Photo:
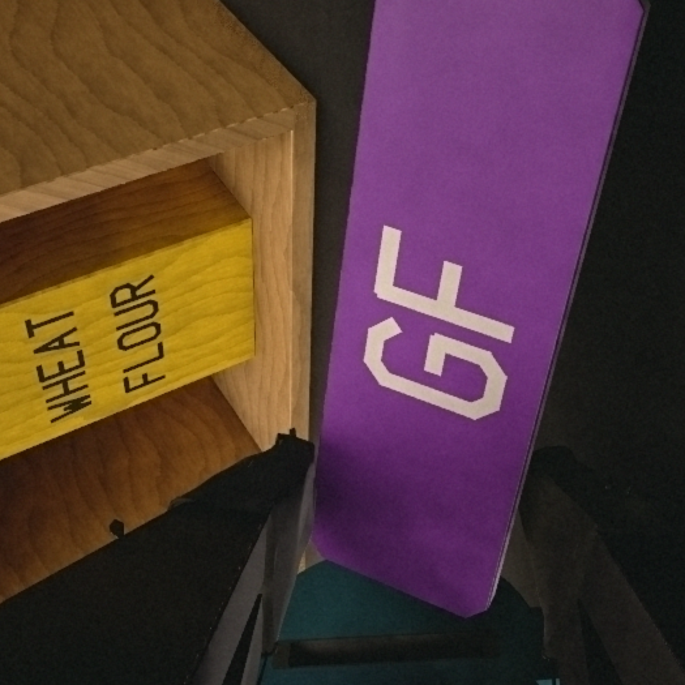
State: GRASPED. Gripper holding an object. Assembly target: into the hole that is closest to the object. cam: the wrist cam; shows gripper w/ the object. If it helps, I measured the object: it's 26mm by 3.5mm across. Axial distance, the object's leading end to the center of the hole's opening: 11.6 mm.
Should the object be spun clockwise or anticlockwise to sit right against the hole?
anticlockwise

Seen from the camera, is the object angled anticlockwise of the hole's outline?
No

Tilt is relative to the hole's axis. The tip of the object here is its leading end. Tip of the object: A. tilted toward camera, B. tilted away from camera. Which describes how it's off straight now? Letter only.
B

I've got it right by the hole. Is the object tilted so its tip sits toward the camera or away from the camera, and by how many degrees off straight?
Tip away from the camera, 4°

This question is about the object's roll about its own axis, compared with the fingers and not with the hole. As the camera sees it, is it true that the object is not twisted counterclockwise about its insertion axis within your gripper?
Yes

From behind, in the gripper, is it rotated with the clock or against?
with

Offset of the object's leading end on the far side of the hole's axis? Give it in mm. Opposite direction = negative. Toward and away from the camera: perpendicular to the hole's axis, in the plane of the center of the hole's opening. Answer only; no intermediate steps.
1

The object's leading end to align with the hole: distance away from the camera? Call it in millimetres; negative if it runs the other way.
-1

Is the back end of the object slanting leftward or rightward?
It slants rightward.

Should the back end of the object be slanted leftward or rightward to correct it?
It should be slanted leftward.

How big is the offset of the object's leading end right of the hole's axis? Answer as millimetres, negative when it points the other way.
3

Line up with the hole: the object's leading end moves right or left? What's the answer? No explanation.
left
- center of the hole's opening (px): (385, 648)
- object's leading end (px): (396, 580)
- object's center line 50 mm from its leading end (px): (458, 259)
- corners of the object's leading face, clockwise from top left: (324, 539), (482, 605), (473, 623), (313, 555)
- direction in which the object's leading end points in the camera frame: [-0.13, 0.83, 0.54]
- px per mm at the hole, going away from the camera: 5.4
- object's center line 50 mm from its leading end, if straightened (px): (350, 248)
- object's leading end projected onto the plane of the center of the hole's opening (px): (405, 641)
